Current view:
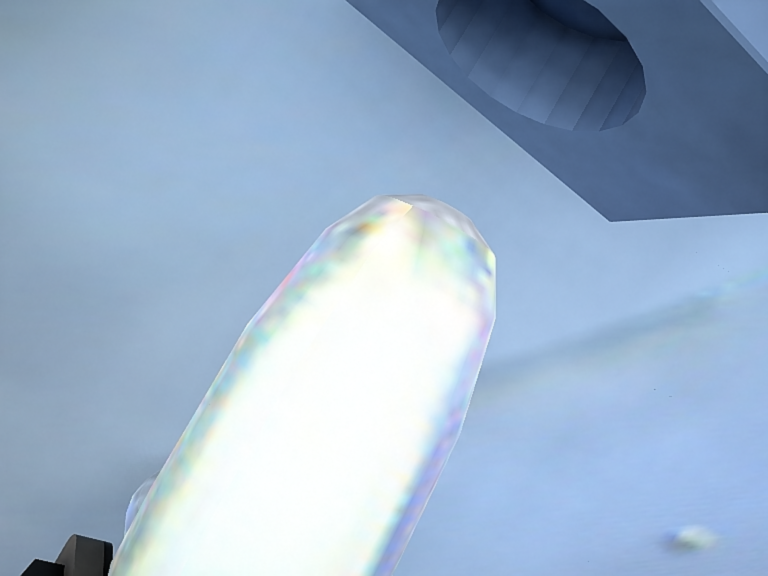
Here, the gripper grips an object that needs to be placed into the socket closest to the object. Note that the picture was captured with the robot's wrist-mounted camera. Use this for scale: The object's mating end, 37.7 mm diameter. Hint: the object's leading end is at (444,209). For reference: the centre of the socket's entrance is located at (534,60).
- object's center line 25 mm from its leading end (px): (381,329)
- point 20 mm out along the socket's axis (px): (478,155)
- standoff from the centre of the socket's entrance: 27 mm
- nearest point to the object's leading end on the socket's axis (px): (457,190)
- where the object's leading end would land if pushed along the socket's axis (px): (514,91)
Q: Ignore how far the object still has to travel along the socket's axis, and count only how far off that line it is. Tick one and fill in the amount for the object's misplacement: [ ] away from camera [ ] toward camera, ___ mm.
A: Away from camera, 12 mm
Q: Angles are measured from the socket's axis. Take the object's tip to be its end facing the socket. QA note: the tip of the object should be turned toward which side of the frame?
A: Right
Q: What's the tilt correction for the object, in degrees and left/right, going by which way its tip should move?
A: 3° right
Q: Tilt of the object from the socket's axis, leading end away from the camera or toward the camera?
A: toward
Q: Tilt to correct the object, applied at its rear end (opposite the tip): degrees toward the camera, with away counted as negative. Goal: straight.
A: 7°
